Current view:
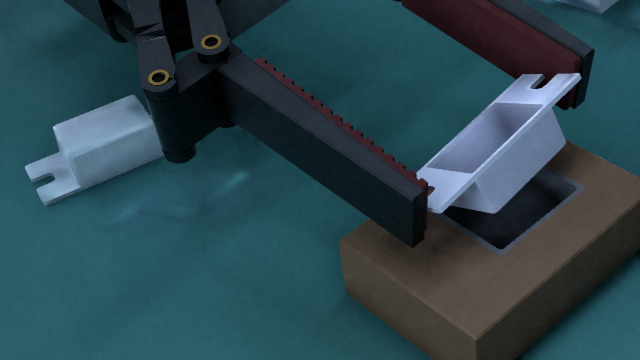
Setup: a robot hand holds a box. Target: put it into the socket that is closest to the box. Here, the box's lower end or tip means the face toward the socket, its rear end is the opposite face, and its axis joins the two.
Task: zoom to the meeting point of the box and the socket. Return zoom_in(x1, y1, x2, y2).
zoom_in(380, 30, 640, 290)
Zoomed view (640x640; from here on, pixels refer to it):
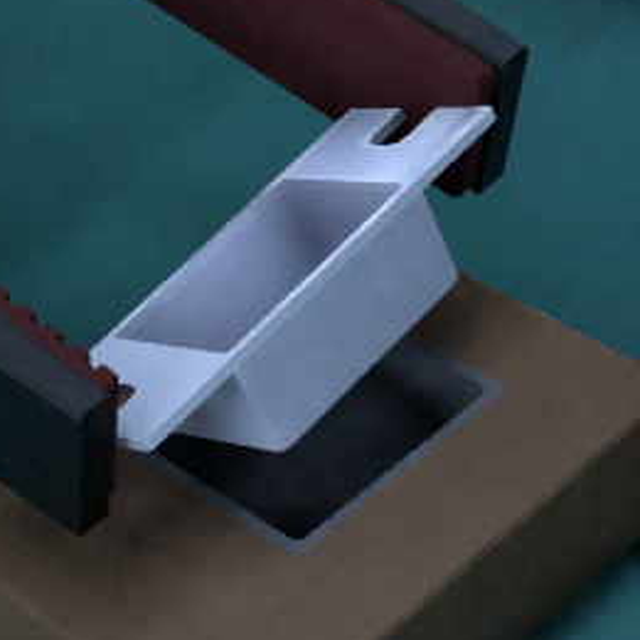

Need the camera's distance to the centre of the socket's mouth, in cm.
30.1 cm

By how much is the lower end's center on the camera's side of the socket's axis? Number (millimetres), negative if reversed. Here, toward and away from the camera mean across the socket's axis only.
0

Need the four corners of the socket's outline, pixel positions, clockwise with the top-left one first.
(139, 441), (328, 301), (489, 389), (298, 543)

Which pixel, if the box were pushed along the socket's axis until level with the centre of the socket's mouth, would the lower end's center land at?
(310, 413)

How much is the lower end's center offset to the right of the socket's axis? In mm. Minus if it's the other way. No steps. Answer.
0

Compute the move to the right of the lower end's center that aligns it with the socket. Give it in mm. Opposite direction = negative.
0

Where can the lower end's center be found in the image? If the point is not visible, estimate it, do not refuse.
(311, 357)

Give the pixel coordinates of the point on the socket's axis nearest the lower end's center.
(315, 360)

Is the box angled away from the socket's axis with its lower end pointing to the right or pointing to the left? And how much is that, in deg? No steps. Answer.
right, 27 deg

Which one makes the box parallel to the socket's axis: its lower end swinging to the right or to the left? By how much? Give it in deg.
left, 27 deg

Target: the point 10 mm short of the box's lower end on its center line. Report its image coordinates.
(273, 292)

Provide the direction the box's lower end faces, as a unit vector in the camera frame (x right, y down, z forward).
[0.51, 0.77, 0.37]

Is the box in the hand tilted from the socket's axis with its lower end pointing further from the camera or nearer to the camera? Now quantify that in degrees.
nearer, 11 deg

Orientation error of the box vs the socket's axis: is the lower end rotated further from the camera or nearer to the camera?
nearer
